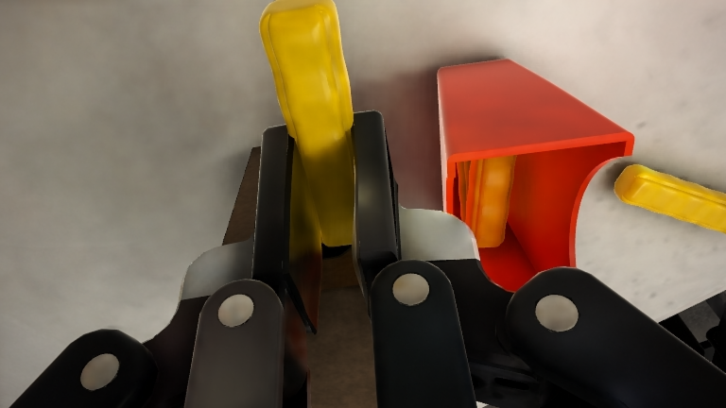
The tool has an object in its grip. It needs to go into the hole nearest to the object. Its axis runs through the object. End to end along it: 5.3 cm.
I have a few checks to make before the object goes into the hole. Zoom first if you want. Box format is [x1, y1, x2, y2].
[130, 0, 510, 380]
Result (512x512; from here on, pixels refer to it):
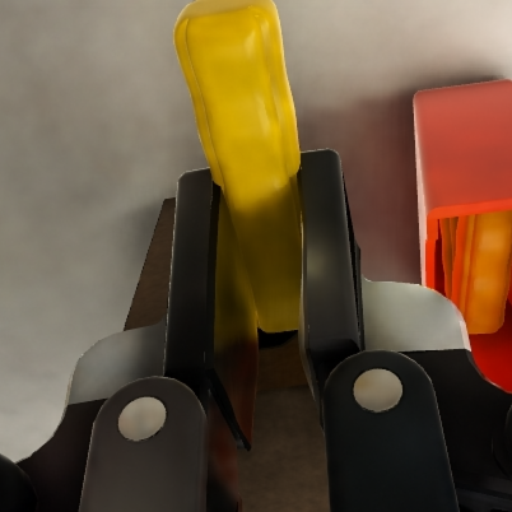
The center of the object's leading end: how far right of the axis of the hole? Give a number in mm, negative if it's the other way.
5.5
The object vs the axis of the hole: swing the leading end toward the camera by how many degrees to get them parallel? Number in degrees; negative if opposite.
5
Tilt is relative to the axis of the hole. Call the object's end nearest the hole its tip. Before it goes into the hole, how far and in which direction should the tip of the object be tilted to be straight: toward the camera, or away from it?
5° toward the camera
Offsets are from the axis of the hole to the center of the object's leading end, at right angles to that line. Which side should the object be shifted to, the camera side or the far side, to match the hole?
The far side, 5.2 mm.
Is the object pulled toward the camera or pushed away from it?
pulled
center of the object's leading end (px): (289, 313)
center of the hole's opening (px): (260, 325)
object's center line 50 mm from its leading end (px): (225, 27)
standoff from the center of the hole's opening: 5.0 mm
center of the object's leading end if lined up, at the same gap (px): (255, 304)
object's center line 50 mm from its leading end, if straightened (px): (221, 17)
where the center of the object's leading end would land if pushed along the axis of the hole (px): (294, 335)
